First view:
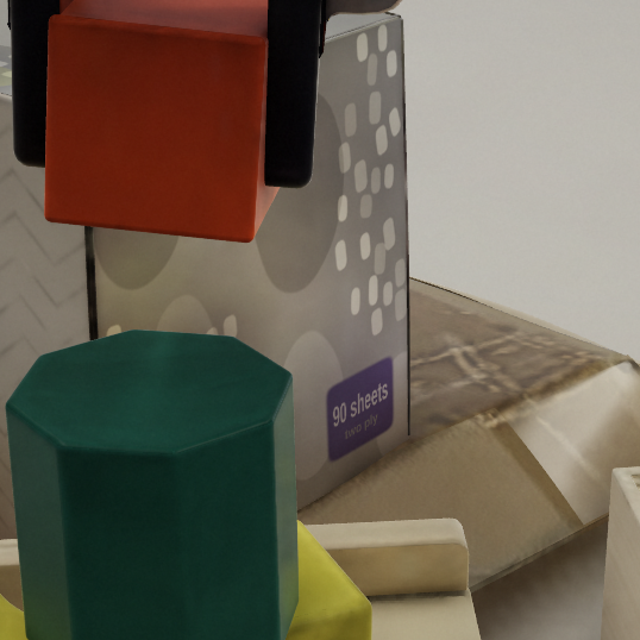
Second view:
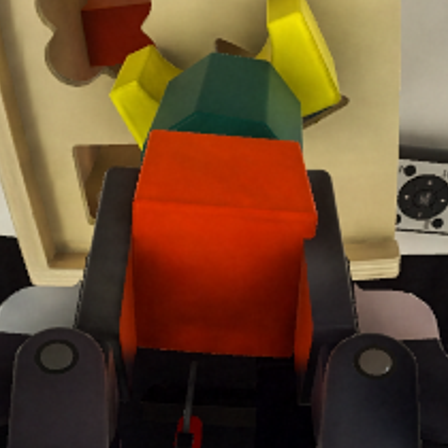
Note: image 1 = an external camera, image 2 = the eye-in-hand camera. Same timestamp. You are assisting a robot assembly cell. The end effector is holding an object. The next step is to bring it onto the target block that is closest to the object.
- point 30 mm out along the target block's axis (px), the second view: [206, 272]
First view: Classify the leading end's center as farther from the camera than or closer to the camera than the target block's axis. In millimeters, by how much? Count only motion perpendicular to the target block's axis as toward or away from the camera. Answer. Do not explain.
farther, 11.9 mm
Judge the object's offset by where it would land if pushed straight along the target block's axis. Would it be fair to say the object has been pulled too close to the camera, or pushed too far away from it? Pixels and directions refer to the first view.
pushed
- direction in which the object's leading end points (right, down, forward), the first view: [-0.12, 0.94, 0.33]
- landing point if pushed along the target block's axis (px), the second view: [226, 145]
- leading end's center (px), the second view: [218, 202]
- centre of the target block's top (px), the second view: [218, 189]
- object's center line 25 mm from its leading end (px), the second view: [217, 274]
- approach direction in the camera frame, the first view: [-0.06, 0.90, 0.43]
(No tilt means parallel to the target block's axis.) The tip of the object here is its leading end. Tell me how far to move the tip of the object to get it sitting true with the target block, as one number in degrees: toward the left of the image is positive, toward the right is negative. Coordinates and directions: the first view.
-4.5°
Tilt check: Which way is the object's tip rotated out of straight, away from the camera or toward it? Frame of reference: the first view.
The tip is rotated 5.5° toward the camera.
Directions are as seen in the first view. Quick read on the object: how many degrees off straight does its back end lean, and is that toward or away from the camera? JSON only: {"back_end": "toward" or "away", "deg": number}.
{"back_end": "away", "deg": 5.5}
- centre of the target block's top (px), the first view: [151, 385]
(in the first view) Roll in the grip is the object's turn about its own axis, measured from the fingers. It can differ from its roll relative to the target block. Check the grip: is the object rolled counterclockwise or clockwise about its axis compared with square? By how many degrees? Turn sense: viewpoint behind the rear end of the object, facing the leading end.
clockwise, 3.8°
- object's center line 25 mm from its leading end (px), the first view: [175, 33]
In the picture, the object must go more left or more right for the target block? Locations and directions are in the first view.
More left
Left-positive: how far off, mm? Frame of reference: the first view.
-3.3 mm
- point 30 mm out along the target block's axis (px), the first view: [142, 188]
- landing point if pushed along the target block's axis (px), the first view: [173, 347]
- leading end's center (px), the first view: [168, 205]
